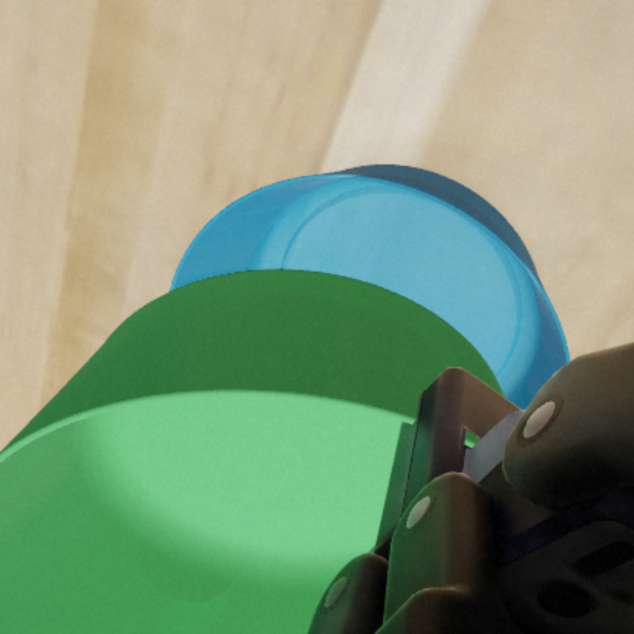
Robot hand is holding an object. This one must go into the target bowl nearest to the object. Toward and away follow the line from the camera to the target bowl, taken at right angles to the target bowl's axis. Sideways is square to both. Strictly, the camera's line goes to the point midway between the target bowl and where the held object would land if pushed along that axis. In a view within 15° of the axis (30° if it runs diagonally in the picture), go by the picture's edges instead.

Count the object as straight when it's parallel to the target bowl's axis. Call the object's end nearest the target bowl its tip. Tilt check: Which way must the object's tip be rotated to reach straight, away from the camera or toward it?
The tip must be rotated 4° away from the camera.

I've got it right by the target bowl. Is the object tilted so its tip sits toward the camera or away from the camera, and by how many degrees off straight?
Tip toward the camera, 4°

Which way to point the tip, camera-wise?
Away from the camera.

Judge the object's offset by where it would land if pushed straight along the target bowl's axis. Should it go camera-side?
No.

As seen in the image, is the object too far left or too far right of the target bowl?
Too far left

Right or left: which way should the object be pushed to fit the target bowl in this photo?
It should be pushed to the right.

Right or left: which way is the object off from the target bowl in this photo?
It's off to the left.

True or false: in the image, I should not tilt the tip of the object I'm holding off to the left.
True

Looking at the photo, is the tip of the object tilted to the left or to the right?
To the left.
